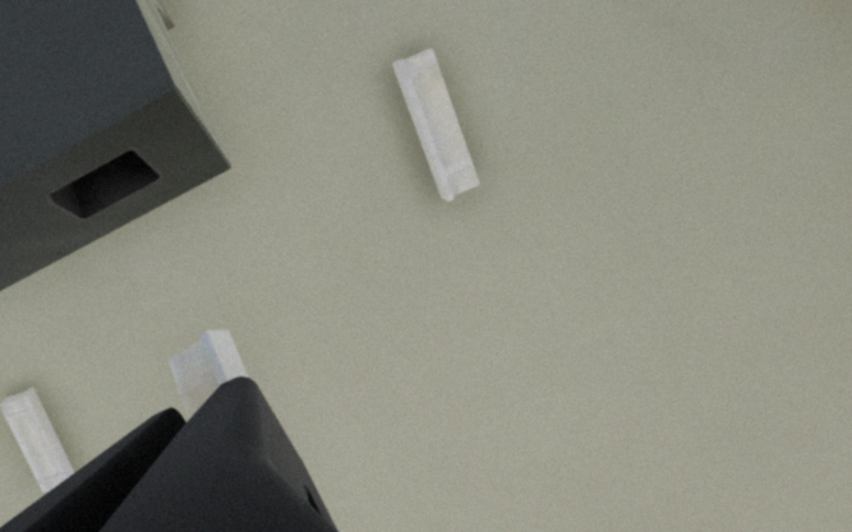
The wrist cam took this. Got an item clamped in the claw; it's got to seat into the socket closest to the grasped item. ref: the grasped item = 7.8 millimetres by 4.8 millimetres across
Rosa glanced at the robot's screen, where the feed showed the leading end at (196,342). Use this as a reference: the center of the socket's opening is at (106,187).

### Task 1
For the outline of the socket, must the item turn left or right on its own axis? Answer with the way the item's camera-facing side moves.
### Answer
right
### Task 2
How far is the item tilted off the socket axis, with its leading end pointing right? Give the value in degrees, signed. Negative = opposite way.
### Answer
1
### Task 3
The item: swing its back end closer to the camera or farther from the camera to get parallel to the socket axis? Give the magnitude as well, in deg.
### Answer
2° farther
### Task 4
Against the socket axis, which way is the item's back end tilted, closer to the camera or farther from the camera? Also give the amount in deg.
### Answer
2° closer
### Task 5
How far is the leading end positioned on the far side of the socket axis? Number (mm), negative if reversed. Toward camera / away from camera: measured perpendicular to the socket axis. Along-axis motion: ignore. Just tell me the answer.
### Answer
4
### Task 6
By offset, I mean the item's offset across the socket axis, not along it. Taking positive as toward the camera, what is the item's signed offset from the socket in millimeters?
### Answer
-4 mm
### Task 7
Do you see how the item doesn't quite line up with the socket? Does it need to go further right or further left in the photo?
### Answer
It needs to go further left.
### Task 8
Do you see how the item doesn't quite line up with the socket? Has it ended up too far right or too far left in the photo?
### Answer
It's ended up too far right.
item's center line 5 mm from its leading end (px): (210,379)
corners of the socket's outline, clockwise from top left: (44,197), (131,149), (161,177), (83,219)
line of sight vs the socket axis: 60°
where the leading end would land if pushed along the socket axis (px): (134,191)
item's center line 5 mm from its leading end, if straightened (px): (211,379)
